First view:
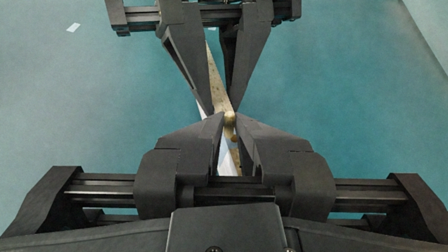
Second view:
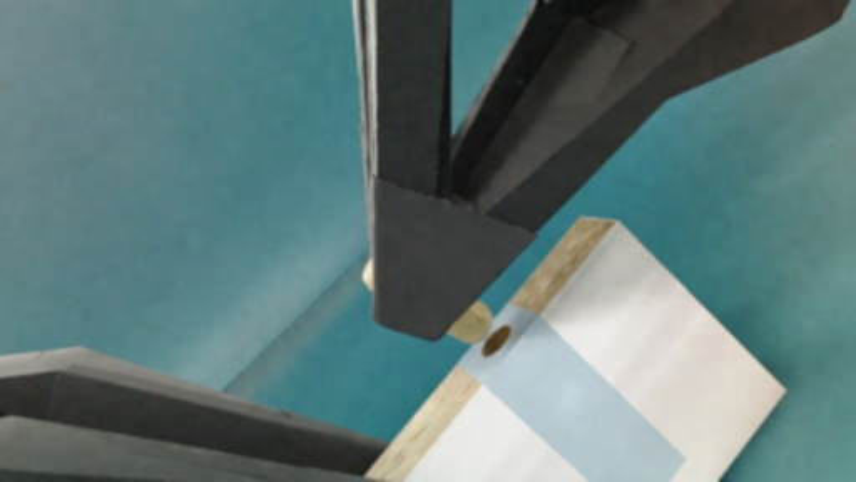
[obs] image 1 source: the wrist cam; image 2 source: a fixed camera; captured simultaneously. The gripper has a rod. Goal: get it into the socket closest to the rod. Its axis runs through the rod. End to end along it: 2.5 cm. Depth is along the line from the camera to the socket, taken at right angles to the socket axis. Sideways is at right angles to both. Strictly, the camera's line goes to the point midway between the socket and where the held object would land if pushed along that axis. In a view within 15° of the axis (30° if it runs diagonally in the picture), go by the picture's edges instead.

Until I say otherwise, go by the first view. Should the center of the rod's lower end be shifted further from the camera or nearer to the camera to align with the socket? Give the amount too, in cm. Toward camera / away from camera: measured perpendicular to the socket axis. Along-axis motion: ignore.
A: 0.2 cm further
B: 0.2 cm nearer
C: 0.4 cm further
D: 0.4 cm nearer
C
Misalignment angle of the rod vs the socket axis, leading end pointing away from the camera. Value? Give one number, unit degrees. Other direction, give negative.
-5
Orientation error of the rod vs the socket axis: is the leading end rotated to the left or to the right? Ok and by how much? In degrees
10 degrees right
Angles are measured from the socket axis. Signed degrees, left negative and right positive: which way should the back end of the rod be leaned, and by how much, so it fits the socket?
+10°
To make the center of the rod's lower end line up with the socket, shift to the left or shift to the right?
Right
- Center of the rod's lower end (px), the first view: (228, 135)
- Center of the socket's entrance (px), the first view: (234, 138)
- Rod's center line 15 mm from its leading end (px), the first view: (229, 123)
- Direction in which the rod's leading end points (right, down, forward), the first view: [-0.03, 0.65, 0.76]
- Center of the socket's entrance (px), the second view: (496, 341)
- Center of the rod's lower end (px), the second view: (482, 327)
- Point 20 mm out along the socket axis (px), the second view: (422, 277)
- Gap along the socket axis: 0.7 cm
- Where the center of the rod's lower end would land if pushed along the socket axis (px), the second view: (507, 349)
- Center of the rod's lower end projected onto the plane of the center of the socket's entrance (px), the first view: (226, 139)
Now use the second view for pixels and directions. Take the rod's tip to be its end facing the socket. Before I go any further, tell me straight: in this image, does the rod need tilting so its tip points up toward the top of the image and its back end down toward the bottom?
No
